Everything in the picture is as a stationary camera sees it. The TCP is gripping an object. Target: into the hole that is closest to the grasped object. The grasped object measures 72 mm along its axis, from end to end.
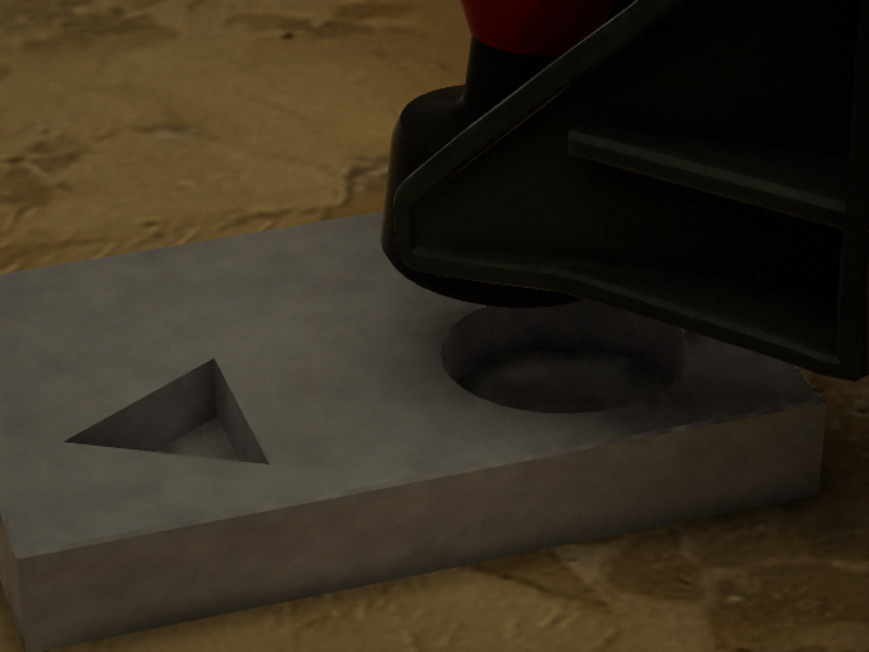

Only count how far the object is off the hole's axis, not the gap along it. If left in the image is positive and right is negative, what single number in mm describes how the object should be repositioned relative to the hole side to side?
-10.1 mm

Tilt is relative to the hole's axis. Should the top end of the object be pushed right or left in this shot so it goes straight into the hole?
Left.

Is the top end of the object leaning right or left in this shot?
Right.

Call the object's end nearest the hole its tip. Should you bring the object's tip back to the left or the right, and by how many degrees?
The right, 6°

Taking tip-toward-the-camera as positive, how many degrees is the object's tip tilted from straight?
3 degrees

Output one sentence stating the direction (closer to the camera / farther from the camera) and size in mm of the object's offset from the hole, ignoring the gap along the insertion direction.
The object is 3.5 mm closer to the camera.

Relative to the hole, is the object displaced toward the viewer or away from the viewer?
Toward the viewer
